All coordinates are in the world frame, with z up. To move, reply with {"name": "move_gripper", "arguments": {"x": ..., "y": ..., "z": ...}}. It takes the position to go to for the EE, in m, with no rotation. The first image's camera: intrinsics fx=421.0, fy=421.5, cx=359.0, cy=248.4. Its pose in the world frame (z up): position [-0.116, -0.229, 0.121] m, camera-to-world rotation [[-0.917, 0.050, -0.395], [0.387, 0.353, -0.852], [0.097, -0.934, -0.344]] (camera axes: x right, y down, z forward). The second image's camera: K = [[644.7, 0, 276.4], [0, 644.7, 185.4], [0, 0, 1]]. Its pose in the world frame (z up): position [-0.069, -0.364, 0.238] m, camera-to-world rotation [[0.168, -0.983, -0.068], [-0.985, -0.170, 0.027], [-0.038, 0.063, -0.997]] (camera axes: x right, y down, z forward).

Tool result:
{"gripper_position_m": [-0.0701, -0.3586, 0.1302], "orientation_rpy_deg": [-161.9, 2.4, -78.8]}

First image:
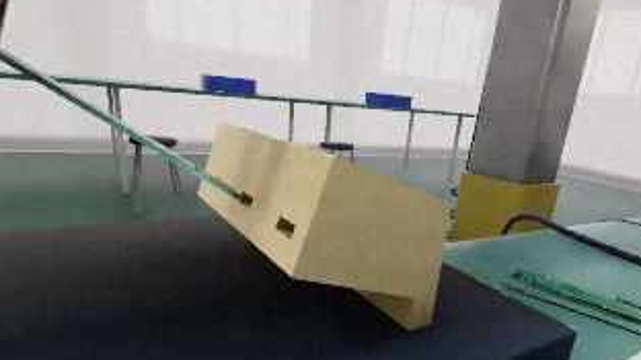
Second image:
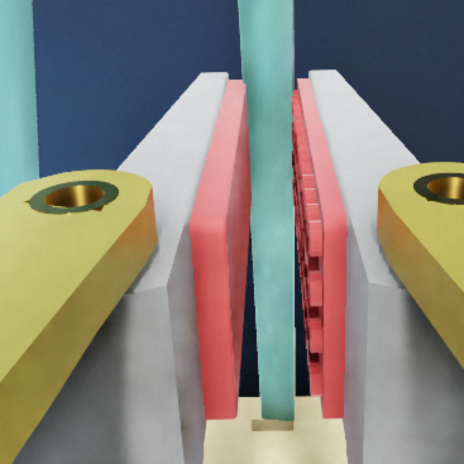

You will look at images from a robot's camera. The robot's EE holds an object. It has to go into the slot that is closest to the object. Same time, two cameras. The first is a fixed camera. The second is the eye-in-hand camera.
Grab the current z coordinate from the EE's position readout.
0.1302 m
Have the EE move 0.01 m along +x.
{"name": "move_gripper", "arguments": {"x": -0.0601, "y": -0.3586, "z": 0.1302}}
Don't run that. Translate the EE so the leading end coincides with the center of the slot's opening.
{"name": "move_gripper", "arguments": {"x": -0.0728, "y": -0.3575, "z": 0.1287}}
